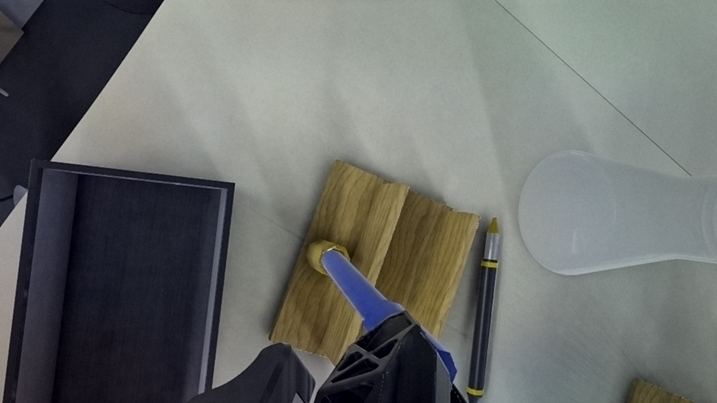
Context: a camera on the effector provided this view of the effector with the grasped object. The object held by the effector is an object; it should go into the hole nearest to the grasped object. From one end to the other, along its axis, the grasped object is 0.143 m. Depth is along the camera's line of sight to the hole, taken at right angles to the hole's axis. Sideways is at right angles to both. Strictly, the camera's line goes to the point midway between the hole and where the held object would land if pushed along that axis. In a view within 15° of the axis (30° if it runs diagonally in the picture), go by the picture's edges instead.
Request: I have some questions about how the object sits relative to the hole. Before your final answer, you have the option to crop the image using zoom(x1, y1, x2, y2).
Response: zoom(270, 200, 370, 300)
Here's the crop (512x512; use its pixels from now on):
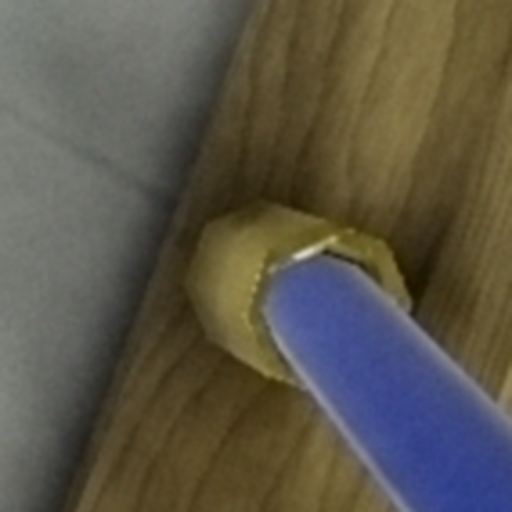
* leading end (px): (287, 271)
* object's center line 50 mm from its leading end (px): (405, 407)
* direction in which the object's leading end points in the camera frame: [-0.26, -0.12, 0.96]
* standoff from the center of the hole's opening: 3 mm
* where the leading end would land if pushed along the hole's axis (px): (280, 268)
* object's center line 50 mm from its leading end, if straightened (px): (441, 344)
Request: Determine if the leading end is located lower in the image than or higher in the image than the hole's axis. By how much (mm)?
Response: higher, 2 mm
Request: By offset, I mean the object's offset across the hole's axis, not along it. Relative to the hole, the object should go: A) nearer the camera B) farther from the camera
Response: B
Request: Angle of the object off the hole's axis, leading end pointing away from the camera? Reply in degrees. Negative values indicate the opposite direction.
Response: 0
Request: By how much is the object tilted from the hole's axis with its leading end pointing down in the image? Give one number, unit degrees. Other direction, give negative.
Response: -7
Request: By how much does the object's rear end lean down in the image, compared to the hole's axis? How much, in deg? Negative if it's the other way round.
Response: +7
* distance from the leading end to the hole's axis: 7 mm
